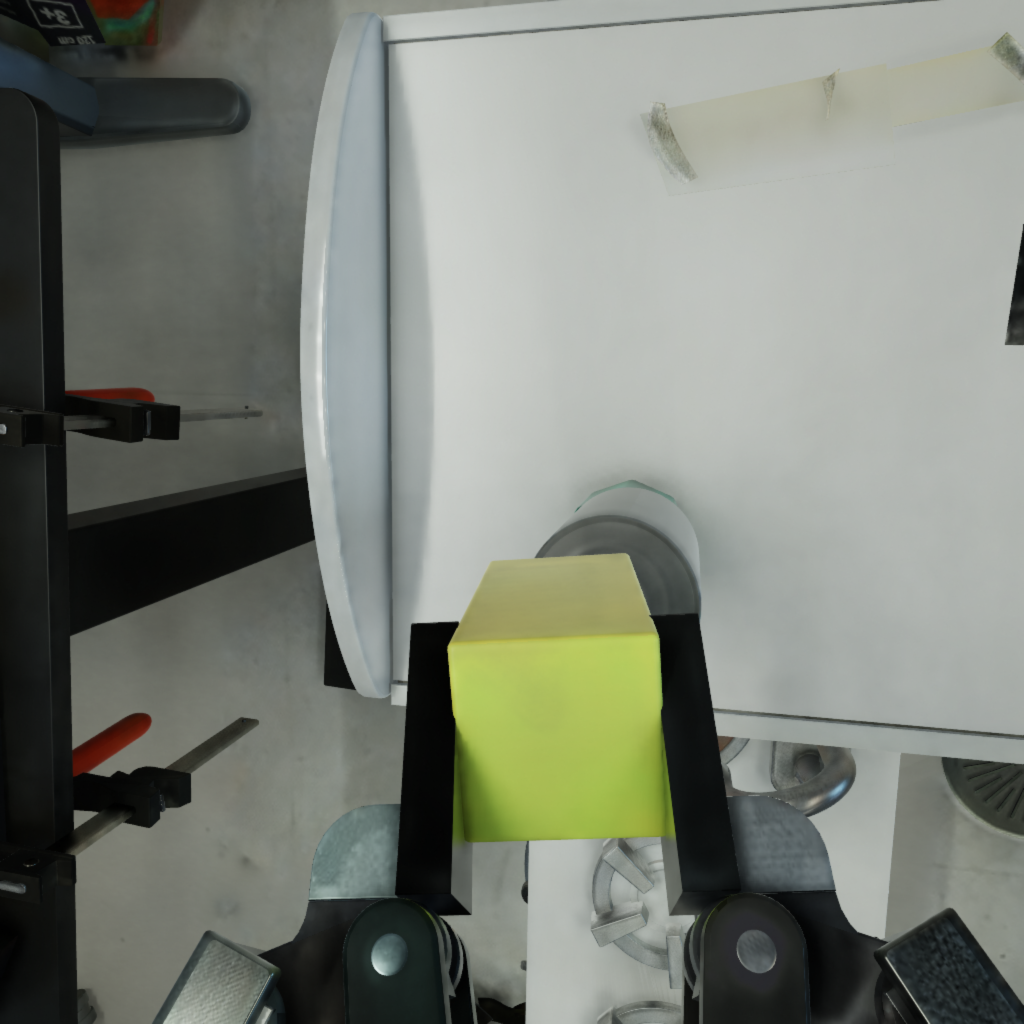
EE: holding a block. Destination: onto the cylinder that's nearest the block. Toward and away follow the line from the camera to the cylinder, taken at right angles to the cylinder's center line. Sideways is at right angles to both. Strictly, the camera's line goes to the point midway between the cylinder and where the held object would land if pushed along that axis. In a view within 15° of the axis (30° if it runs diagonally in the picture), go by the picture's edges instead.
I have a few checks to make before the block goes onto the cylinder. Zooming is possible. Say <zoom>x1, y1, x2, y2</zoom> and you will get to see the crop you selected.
<zoom>410, 330, 880, 800</zoom>
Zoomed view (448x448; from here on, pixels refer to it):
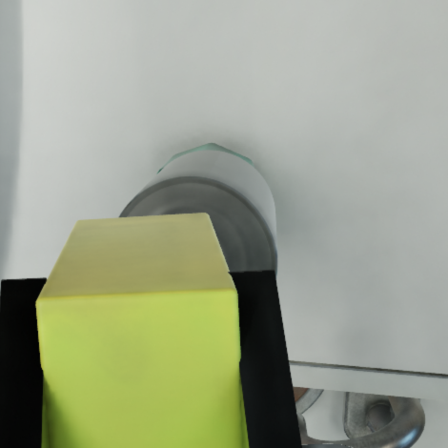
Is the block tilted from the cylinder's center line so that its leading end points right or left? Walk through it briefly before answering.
Leading end at x=145, y=281
50 mm back along its center line: x=142, y=366
If it were straight, that would be at x=97, y=367
The difference has a component of 40.3 px right
At about 6.39 px/mm, that's 40.3 / 6.39 = 6.3 mm
Its rear end leans asin(6.3 / 50) = 7° that way, so its leading end points left
Final answer: left
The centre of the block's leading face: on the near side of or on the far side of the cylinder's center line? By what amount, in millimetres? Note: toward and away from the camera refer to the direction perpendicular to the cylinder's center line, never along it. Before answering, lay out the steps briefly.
Leading end at x=145, y=281, cylinder at x=189, y=262
Gap along the axis ≈ 31.8 mm
Pushed straight on, it lands at x=164, y=247
Its miss has a component of 3.2 px to the near side
Scale that way ≈ 3.74 px/mm
Offset = 3.2 / 3.74 = 0.9 mm
Final answer: 0.9 mm to the near side
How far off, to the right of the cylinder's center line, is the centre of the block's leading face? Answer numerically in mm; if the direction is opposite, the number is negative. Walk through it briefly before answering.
Leading end at x=145, y=281, cylinder at x=189, y=262
Gap along the axis ≈ 31.8 mm
Pushed straight on, it lands at x=164, y=247
Its miss has a component of 29.2 px left
Scale that way ≈ 3.91 px/mm
Offset = 29.2 / 3.91 = 7.5 mm
Final answer: -7.5
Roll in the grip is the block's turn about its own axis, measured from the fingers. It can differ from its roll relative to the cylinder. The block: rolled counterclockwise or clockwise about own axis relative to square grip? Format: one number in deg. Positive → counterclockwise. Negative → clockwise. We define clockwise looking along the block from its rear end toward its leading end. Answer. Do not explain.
0
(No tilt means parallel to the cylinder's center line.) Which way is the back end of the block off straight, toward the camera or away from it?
Toward the camera, by 4°.
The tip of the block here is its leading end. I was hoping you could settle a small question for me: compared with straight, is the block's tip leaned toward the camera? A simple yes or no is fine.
No
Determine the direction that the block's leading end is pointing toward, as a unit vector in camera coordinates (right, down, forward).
[0.07, -0.13, 0.99]
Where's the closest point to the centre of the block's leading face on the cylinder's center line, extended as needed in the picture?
x=175, y=299
